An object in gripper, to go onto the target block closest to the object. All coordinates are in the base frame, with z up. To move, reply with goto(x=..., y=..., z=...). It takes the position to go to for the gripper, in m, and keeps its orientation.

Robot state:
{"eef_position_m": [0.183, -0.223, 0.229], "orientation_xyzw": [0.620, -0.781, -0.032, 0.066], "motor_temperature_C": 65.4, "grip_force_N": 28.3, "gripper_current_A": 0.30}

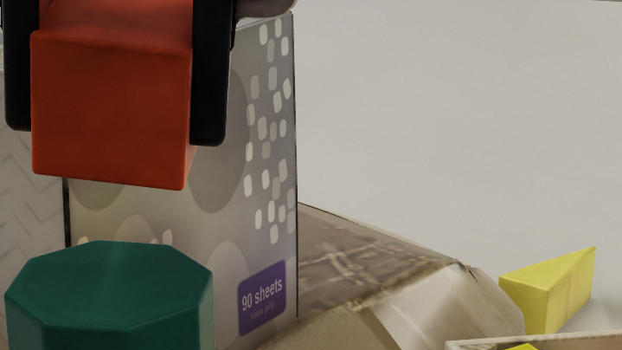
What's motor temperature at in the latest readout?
65.4 C
